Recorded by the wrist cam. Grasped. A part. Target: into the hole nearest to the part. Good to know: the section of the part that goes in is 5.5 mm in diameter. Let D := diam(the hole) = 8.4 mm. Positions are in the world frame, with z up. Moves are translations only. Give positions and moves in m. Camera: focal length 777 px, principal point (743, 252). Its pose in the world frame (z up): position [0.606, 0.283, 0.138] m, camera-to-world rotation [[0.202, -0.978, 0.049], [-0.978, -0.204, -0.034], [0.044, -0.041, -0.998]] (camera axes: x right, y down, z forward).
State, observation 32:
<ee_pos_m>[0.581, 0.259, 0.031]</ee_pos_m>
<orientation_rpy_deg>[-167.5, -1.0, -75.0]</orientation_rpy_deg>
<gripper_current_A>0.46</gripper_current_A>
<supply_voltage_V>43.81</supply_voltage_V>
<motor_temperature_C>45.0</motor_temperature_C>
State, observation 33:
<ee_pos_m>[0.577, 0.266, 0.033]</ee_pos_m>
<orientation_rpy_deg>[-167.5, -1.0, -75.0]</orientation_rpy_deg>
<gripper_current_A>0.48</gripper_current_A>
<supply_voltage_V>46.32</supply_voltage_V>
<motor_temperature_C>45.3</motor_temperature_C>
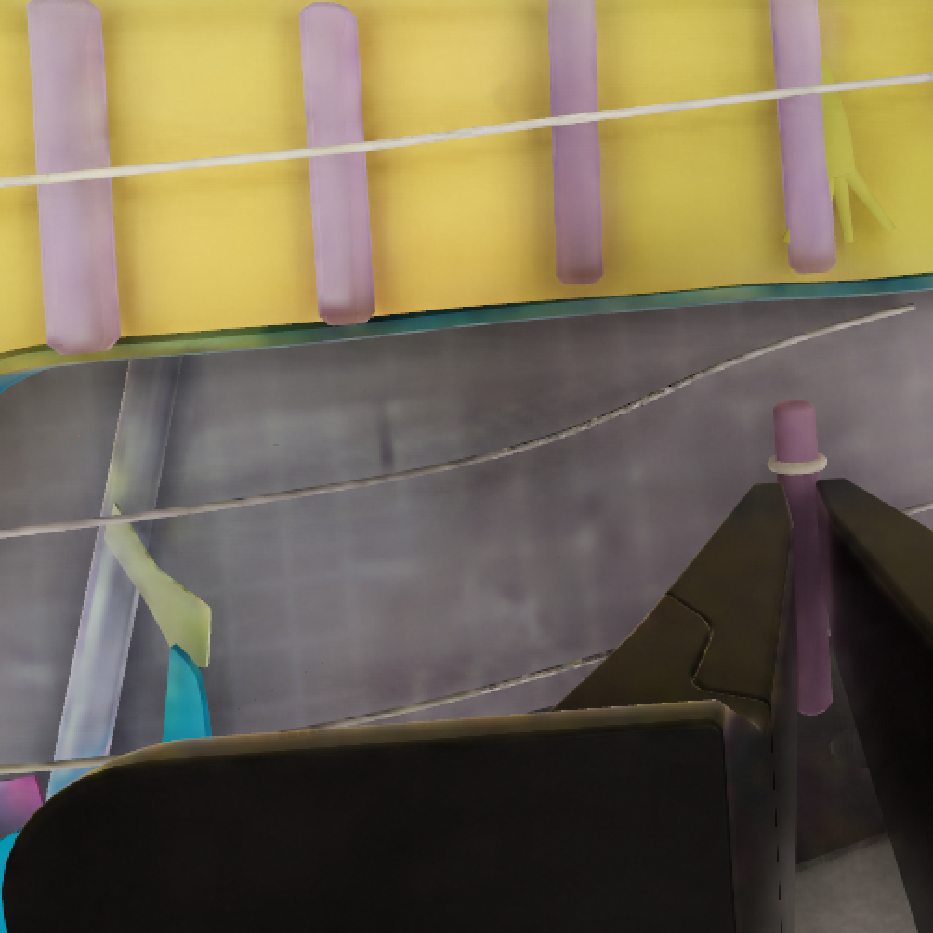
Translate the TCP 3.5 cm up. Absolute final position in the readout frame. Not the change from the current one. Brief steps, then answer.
Now at [0.577, 0.266, 0.033]
Move by [0.000, 0.000, 0.035]
x: 0.577 + 0.000 = 0.577
y: 0.266 + 0.000 = 0.266
z: 0.033 + 0.035 = 0.068
=> [0.577, 0.266, 0.068]
